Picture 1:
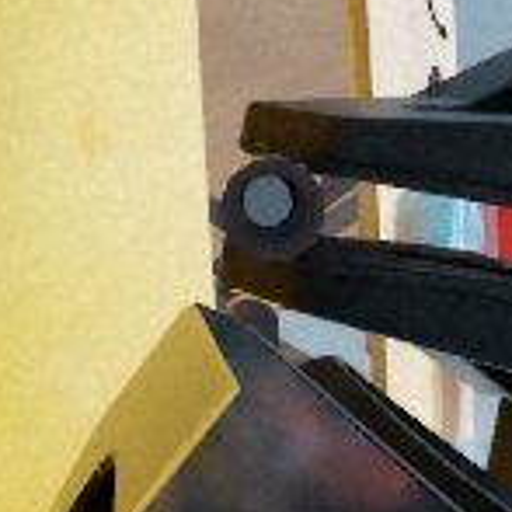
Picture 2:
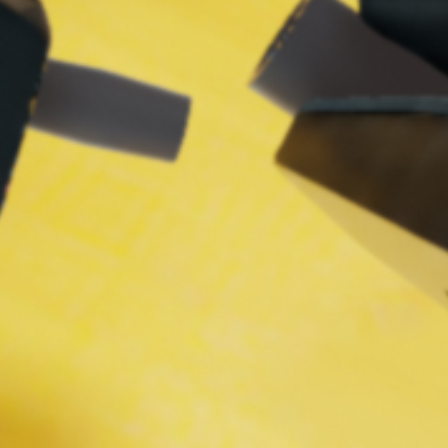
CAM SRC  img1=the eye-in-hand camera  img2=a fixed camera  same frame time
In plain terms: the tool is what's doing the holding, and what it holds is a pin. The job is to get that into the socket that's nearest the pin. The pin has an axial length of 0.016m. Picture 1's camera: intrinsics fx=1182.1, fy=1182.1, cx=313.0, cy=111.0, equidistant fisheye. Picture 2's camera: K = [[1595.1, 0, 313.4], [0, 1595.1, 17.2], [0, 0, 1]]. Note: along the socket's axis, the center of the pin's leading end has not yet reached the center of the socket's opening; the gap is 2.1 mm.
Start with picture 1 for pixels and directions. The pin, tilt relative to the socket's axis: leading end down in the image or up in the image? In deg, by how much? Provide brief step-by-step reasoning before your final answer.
Leading end at [250, 324]
10 mm back along its center line: [243, 391]
If it were straight, that would be at [250, 347]
The difference has a component of 45.3 px down in the image
At about 13.78 px/mm, that's 45.3 / 13.78 = 3.3 mm
Its back end leans asin(3.3 / 10) = 19° that way, so its leading end points up in the image
Answer: 19° up

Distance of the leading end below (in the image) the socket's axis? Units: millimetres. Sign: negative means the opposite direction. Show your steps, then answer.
Leading end at [250, 324], socket at [272, 210]
Gap along the axis ≈ 2.1 mm
Pushed straight in, it lands at [250, 320]
Its miss has a component of 110.3 px down in the image
Scale that way ≈ 12.4 px/mm
Offset = 110.3 / 12.4 = 8.9 mm
Answer: 8.9
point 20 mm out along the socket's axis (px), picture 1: [277, 231]
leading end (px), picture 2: [182, 129]
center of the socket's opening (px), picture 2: [281, 34]
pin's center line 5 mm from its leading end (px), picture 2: [108, 110]
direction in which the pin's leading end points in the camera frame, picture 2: [0.95, 0.26, 0.17]
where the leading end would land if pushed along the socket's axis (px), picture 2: [208, 147]

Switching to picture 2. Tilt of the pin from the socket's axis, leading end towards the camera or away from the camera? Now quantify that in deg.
5° away

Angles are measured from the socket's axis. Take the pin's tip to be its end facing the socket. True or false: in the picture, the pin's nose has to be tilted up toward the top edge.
False

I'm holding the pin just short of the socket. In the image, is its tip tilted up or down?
Up
